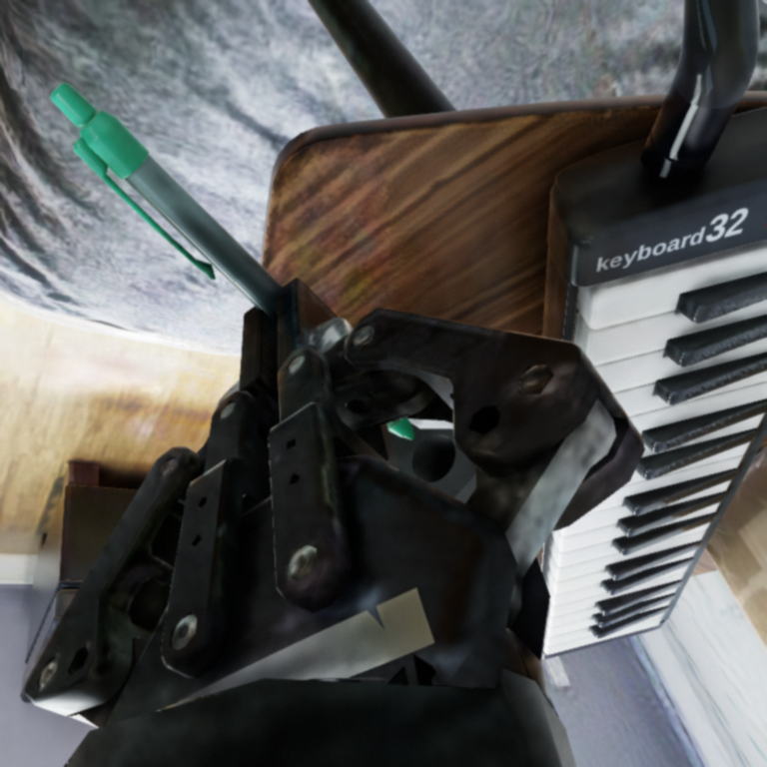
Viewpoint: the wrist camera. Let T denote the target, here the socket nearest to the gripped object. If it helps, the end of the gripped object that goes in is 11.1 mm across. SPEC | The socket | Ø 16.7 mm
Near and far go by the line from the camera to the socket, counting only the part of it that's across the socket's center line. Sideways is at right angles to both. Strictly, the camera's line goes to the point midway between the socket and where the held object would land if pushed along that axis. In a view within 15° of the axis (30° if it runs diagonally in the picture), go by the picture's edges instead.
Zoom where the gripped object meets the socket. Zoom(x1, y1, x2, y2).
zoom(330, 360, 480, 510)
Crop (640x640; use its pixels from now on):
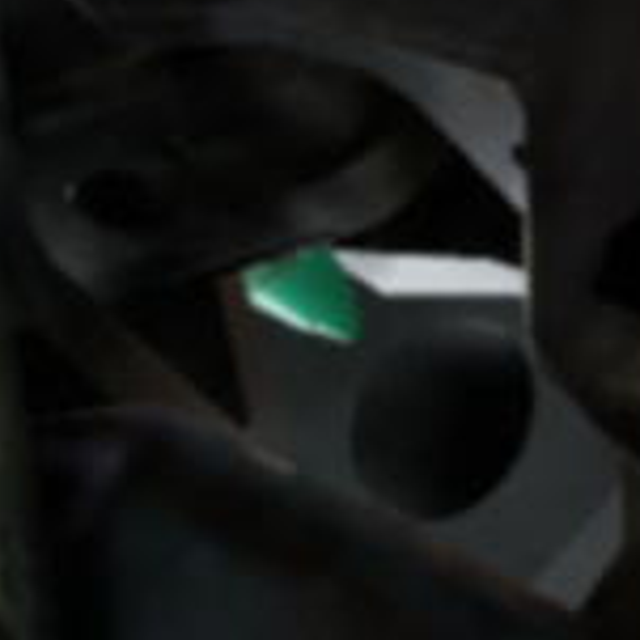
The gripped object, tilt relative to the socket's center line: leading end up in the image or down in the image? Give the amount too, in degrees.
9 degrees down
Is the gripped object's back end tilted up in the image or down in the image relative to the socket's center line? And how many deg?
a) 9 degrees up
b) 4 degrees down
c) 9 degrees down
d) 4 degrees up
a
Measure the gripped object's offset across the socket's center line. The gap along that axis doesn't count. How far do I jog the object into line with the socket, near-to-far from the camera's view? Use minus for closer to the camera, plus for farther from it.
-10 mm
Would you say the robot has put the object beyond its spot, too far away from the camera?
Yes
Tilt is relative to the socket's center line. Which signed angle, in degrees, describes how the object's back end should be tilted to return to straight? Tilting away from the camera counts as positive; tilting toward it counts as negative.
-10°
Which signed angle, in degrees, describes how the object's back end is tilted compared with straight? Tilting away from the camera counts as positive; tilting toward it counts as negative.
+10°
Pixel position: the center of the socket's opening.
(440, 418)
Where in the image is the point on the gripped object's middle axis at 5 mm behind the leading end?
(317, 295)
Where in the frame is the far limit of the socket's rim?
(371, 373)
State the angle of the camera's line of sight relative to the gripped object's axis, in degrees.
51
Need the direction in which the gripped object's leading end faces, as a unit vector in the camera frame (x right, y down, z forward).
[0.58, 0.59, 0.55]
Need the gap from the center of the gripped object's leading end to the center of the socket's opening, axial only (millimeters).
3
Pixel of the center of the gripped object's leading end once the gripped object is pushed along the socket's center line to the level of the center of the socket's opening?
(375, 345)
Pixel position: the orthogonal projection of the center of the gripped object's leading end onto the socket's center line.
(418, 404)
